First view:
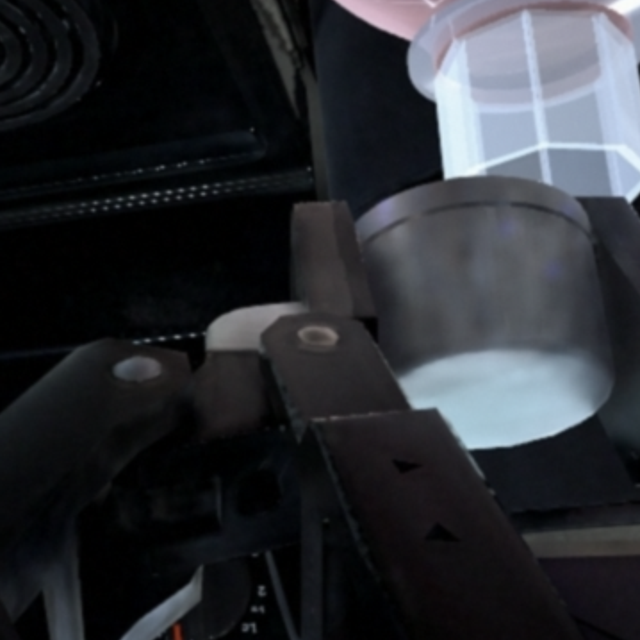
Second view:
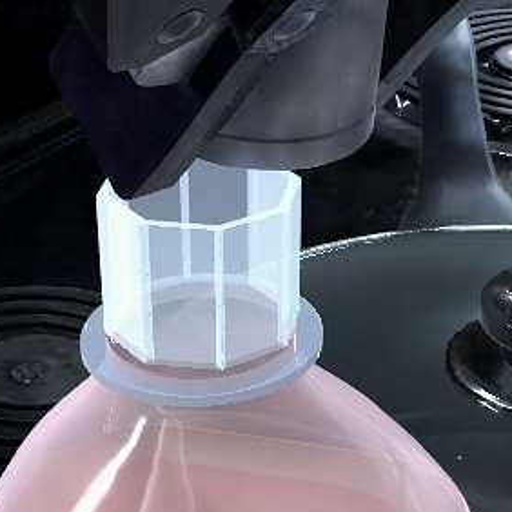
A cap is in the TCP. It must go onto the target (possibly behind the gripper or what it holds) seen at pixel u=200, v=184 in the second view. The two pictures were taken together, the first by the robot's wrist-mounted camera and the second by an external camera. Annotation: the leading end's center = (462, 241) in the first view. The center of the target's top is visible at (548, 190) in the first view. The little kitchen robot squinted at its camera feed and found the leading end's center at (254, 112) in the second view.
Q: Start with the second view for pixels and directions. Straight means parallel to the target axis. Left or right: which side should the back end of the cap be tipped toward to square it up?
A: Left

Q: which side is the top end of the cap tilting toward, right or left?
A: right

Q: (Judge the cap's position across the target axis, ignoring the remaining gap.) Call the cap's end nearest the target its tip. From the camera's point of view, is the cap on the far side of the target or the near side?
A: The far side

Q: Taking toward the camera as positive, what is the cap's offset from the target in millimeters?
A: -9.3 mm

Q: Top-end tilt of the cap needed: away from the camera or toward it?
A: The top end needs tilting 6° away from the camera.

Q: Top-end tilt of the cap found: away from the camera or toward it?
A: The top end is tilted 6° toward the camera.
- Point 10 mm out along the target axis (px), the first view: (559, 259)
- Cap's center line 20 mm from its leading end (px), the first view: (483, 377)
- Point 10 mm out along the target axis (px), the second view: (198, 111)
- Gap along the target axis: 6.0 mm
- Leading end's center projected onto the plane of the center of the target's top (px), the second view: (254, 155)
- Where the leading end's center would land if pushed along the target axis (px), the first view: (457, 201)
